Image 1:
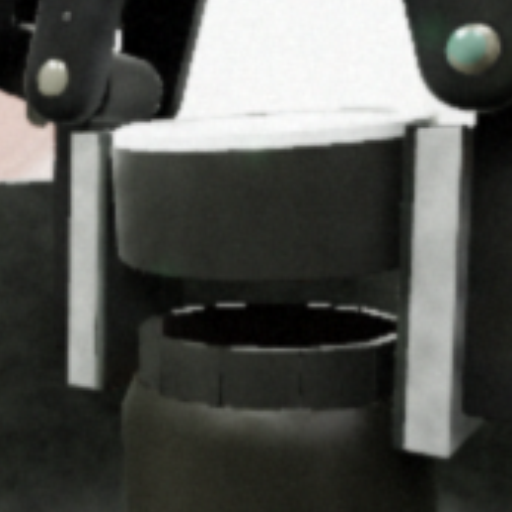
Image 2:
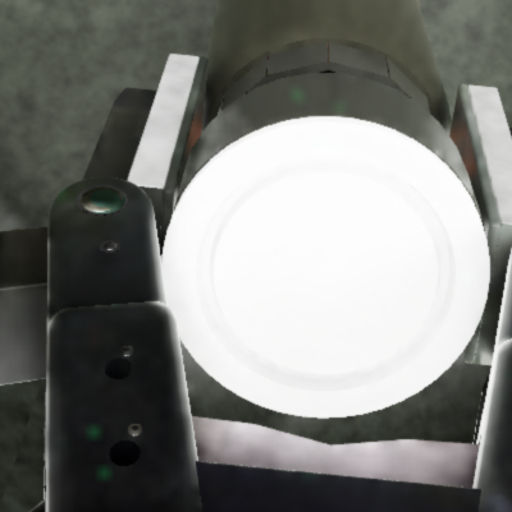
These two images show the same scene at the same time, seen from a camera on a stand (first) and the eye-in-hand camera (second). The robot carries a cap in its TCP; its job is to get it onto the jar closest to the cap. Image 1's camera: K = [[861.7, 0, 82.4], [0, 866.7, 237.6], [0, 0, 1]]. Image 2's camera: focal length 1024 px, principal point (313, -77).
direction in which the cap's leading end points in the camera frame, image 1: [0.07, 0.98, 0.18]
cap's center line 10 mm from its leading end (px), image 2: (325, 247)
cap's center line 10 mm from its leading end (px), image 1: (270, 171)
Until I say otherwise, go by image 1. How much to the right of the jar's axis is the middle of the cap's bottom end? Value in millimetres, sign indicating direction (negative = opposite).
0
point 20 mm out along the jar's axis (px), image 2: (328, 251)
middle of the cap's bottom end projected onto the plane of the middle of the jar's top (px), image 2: (322, 170)
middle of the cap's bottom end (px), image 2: (324, 210)
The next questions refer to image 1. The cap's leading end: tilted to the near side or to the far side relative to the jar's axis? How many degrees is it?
6° to the far side
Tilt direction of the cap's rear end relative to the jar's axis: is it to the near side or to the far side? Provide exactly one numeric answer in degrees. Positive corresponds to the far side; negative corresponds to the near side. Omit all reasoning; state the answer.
-6
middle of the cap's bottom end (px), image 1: (273, 246)
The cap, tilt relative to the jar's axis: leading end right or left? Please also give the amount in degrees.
1° right
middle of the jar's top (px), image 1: (272, 323)
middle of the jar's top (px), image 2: (324, 169)
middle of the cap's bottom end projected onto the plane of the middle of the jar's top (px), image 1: (274, 323)
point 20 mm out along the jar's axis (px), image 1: (269, 173)
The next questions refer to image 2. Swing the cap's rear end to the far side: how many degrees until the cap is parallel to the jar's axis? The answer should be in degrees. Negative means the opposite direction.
6
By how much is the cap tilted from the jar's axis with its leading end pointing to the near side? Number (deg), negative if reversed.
-6
